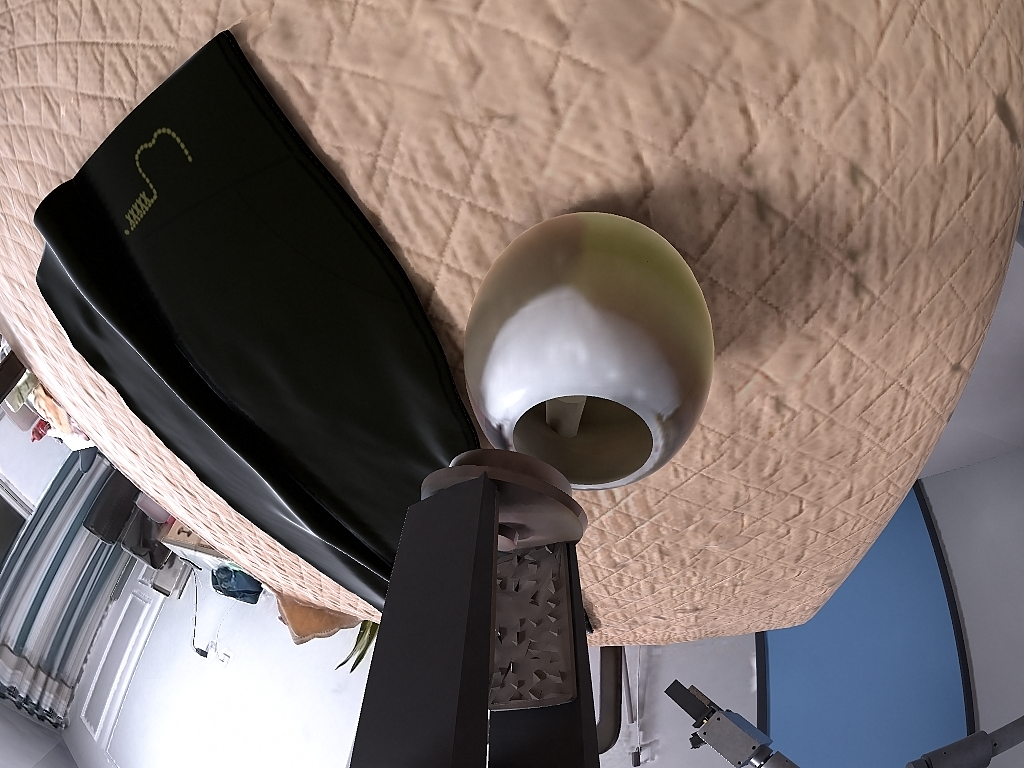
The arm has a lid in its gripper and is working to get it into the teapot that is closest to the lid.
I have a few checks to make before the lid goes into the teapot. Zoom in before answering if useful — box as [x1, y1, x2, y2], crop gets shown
[330, 270, 770, 710]
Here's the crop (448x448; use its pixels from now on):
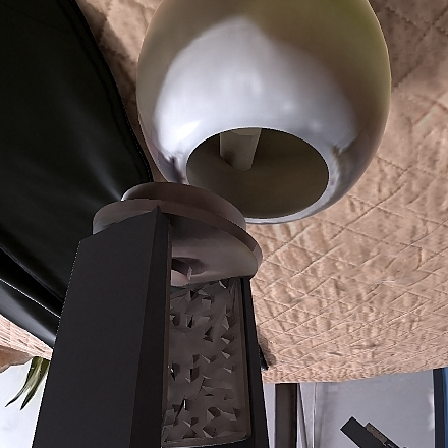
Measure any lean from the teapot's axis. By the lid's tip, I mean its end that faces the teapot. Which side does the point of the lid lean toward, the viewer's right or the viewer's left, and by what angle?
The viewer's right, 2°
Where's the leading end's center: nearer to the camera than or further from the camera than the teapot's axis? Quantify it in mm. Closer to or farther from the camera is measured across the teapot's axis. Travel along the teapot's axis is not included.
8 mm further
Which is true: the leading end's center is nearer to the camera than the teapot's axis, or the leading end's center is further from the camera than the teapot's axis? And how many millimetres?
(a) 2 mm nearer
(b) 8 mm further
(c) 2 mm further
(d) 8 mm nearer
b
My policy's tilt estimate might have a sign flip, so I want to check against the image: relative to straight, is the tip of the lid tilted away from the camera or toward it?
The tip is tilted toward the camera.
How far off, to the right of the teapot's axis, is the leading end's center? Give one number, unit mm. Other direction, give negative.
-18
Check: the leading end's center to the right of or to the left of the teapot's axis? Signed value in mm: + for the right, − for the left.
-18
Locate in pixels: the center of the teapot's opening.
(256, 178)
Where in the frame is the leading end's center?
(182, 219)
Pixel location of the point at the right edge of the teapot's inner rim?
(326, 187)
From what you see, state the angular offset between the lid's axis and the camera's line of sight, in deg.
61
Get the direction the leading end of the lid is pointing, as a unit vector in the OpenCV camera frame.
[0.21, -0.71, 0.67]
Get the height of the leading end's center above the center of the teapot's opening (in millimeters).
12
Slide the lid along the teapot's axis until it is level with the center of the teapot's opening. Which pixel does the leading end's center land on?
(189, 186)
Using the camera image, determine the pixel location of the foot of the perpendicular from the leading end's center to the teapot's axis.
(253, 213)
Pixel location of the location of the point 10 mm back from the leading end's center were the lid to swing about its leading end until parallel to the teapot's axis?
(176, 251)
